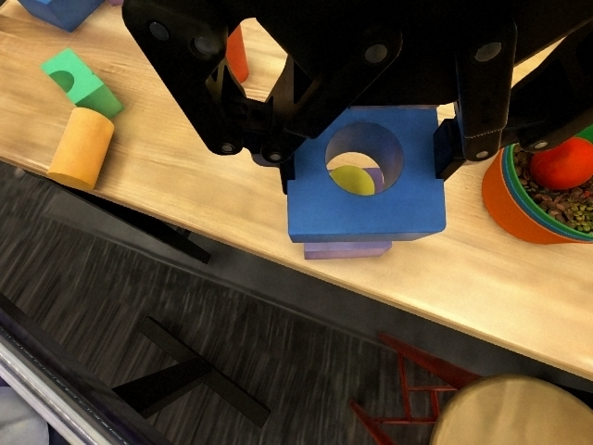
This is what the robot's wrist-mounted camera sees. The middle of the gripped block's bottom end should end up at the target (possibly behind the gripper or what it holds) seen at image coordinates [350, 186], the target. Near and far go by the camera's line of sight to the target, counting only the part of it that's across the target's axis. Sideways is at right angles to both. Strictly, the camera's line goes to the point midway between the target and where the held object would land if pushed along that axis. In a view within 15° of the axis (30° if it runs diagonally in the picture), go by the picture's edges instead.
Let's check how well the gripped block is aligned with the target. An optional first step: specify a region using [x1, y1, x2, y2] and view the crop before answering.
[220, 50, 460, 290]
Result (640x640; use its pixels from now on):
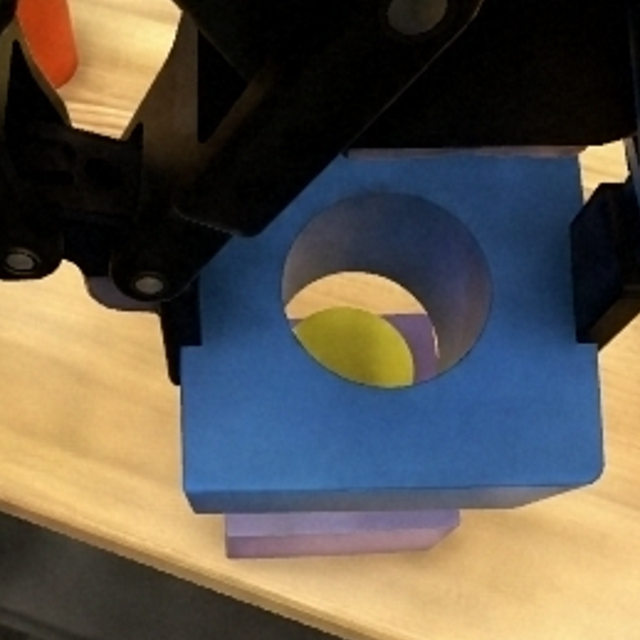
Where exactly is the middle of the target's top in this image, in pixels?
[348, 364]
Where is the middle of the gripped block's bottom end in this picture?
[352, 349]
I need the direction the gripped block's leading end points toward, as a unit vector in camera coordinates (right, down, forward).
[0.03, 0.16, 0.99]
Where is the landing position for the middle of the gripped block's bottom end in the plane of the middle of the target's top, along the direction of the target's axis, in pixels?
[331, 411]
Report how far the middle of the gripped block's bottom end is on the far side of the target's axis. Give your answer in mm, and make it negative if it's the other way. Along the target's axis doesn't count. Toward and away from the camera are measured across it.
-15.5
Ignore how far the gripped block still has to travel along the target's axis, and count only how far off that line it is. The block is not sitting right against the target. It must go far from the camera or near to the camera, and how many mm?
Far from the camera, by 15.5 mm.
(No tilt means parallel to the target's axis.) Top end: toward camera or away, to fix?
away
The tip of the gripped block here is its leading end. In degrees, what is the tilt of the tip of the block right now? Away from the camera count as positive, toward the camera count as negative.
+8.5°
